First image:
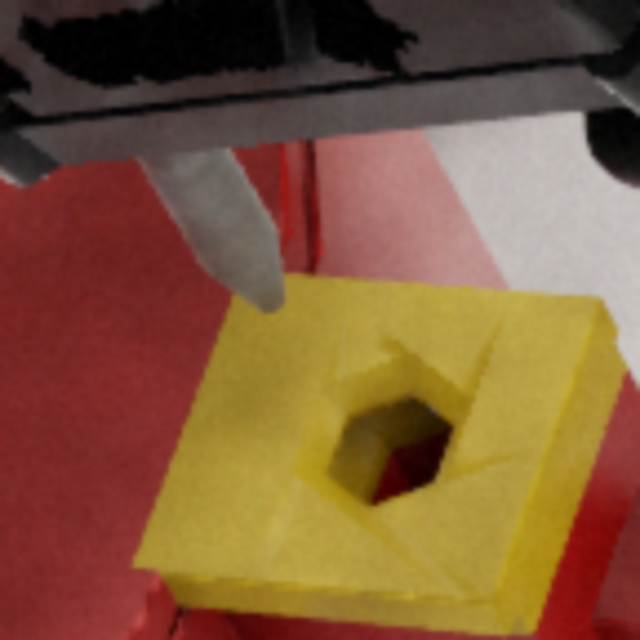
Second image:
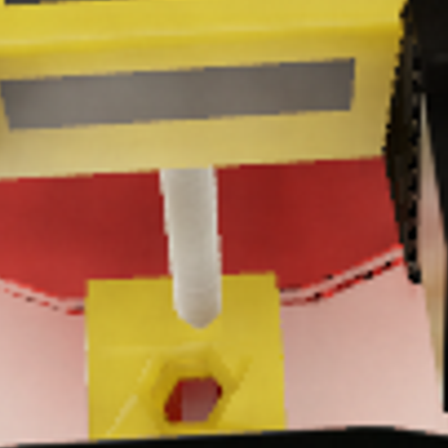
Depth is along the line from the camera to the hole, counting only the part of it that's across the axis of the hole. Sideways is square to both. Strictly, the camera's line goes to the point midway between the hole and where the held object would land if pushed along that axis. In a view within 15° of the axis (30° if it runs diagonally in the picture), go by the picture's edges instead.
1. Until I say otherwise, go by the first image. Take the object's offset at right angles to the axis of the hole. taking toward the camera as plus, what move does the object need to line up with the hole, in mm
+3 mm

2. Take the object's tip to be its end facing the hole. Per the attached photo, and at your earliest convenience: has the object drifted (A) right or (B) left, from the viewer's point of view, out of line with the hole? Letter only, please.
B

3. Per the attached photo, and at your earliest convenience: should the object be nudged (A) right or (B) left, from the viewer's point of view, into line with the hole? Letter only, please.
A
